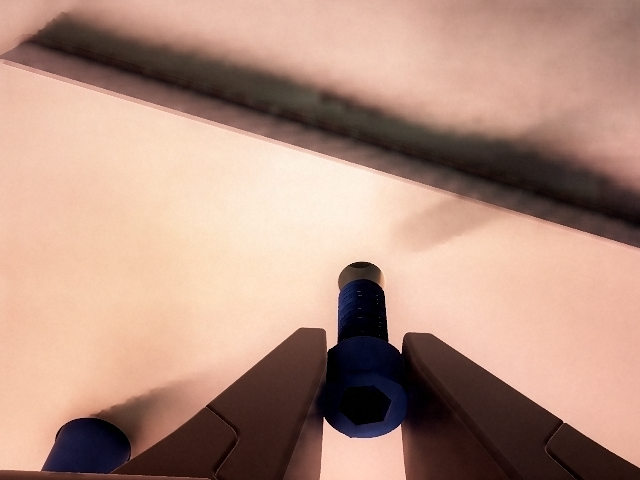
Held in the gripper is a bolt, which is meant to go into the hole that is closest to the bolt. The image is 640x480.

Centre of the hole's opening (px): [361, 282]
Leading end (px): [361, 297]
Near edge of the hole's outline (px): [360, 262]
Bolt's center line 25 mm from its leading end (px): [364, 389]
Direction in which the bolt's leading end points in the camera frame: [0.03, -0.46, 0.89]
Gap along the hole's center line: 14.6 mm
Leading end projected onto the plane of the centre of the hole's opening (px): [359, 257]

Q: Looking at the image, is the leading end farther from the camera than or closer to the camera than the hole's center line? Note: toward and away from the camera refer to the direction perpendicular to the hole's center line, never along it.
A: Closer

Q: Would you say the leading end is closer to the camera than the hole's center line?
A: Yes

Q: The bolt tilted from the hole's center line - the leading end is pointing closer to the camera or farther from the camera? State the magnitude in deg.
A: Closer, 1 degree

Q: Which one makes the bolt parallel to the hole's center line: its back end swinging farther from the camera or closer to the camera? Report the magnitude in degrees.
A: Closer, 1 degree

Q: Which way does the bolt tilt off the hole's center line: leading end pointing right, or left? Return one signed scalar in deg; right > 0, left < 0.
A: 1
